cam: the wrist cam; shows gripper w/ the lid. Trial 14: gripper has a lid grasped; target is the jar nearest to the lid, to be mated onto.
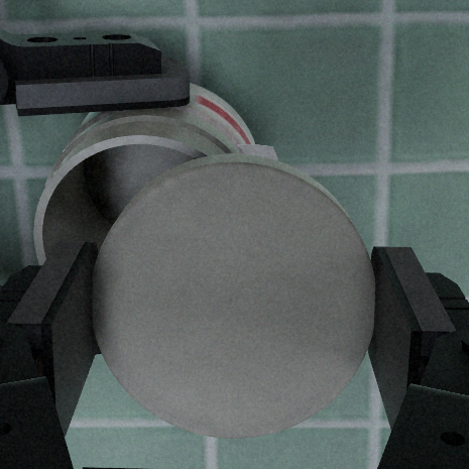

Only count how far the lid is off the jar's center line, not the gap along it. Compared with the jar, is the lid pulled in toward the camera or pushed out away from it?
Pushed out
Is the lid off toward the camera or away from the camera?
away from the camera
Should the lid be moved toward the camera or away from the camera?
toward the camera
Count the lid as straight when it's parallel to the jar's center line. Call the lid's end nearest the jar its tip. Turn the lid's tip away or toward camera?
toward
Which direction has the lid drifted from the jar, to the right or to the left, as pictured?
It has drifted to the right.
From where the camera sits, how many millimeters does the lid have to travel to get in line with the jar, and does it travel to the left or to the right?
19 mm, to the left
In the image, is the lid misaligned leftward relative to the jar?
No
